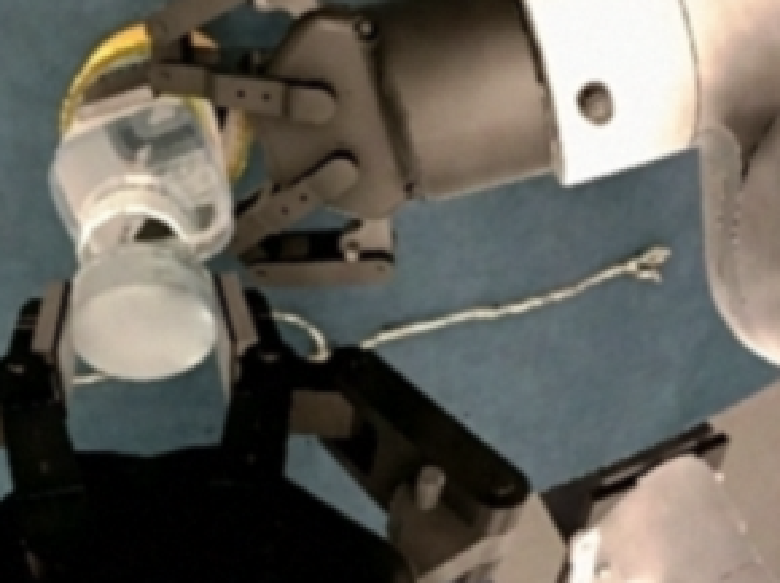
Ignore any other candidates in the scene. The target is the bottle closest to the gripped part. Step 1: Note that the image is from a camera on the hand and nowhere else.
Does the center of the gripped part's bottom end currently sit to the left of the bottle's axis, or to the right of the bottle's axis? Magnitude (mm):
3.5 mm right

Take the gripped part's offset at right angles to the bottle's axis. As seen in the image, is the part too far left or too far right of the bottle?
Too far right

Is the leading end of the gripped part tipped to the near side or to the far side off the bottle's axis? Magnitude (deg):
14° to the near side

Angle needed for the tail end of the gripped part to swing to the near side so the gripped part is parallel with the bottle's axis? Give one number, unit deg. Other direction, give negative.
14

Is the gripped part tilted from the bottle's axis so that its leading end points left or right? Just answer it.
left

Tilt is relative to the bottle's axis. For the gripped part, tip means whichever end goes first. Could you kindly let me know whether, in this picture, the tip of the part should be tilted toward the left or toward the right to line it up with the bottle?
The tip should be tilted toward the right.

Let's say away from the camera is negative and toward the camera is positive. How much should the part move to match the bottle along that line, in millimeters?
+5.4 mm

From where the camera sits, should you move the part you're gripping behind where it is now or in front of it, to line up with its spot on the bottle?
In front
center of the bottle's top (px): (134,259)
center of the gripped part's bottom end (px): (142,292)
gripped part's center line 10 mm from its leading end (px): (143,317)
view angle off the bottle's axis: 29°
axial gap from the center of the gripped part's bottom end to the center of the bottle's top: 9.6 mm
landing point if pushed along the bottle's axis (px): (144,275)
